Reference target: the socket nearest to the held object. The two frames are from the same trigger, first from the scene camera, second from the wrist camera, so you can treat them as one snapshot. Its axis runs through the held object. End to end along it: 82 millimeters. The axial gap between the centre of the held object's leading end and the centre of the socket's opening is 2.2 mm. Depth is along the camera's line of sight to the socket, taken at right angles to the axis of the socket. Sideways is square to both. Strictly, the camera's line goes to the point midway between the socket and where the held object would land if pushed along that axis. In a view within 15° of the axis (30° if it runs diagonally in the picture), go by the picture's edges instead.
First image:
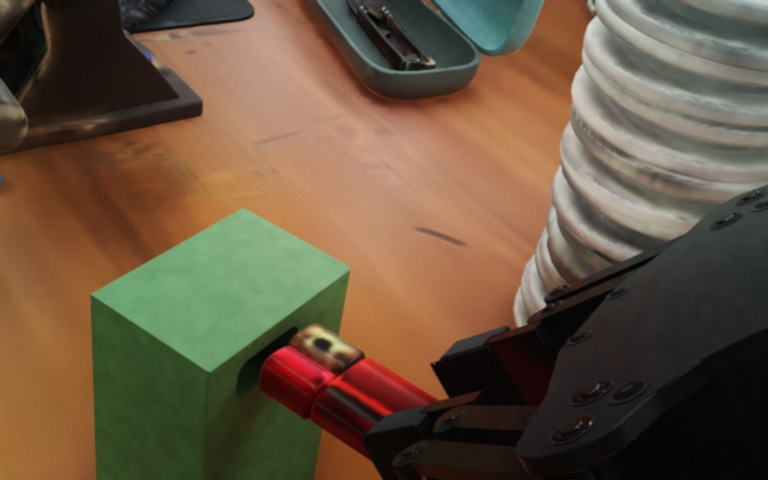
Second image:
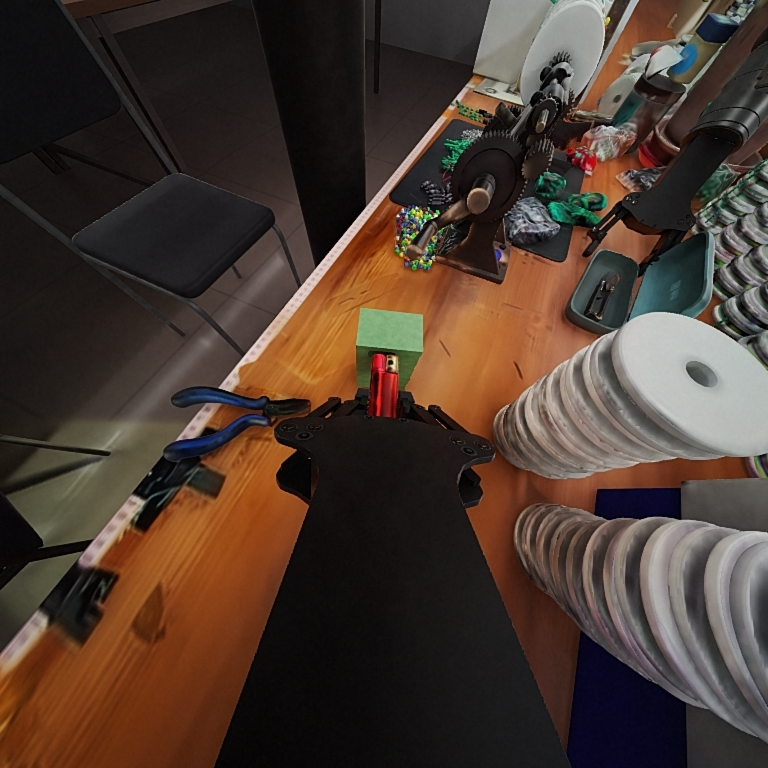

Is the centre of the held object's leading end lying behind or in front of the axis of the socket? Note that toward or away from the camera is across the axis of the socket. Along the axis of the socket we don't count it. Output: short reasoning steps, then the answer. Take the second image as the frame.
The second image: leading end at [385, 356], socket at [381, 355]
The first image: leading end at [285, 352], socket at [267, 360]
Let g be the gap along the axis, d the offset away from the second image's camera, and s the offset to the right in the second image
s ≈ 3.4 mm
In the second image it looks 1.0 mm out along the axis: 0.86 g + 0.51 d - 0.01 s = 1.0
In the first image it looks -3.8 mm across the axis (down is positive): 0.6 d - 0.8 s = -3.8
Solving: g = 2.3 mm, d = -1.8 mm
Final answer: in front
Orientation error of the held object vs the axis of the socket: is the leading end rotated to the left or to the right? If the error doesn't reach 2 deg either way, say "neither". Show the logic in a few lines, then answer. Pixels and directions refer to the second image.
Leading end at [385, 356]
30 mm back along its center line: [383, 391]
If it were straight, that would be at [383, 391]
The difference has a component of 0.4 px to the left
At about 1.36 px/mm, that's 0.4 / 1.36 = 0.3 mm
Its back end leans asin(0.3 / 30) = 1° that way, so its leading end points to the right
Final answer: neither
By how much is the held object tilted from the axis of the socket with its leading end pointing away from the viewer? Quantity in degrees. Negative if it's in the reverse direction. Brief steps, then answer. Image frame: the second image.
Leading end at [385, 356]
30 mm back along its center line: [383, 391]
If it were straight, that would be at [383, 391]
The difference has a component of 0.1 px toward the viewer
At about 0.5 px/mm, that's 0.1 / 0.5 = 0.2 mm
Its back end leans asin(0.2 / 30) = 0° that way
Final answer: 0
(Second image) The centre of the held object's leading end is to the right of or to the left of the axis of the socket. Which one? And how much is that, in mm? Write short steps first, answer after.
Leading end at [385, 356], socket at [381, 355]
Gap along the axis ≈ 2.2 mm
Pushed straight in, it lands at [385, 354]
Its miss has a component of 4.2 px to the right
Scale that way ≈ 1.25 px/mm
Offset = 4.2 / 1.25 = 3.4 mm
Final answer: right, 3.4 mm
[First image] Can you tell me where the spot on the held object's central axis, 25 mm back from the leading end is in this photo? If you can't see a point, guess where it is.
[371, 406]
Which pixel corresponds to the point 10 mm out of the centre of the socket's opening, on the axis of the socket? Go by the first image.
[301, 382]
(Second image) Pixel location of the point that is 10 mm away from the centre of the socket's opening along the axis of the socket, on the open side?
[380, 366]
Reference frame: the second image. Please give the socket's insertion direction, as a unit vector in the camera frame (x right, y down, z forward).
[0.05, -0.91, 0.40]
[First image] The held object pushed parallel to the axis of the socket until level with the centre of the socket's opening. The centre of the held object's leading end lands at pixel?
[277, 347]
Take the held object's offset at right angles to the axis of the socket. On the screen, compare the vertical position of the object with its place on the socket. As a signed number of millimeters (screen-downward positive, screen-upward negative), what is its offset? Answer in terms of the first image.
-3.8 mm
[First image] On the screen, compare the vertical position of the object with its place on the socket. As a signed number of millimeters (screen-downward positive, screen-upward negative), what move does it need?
+3.8 mm
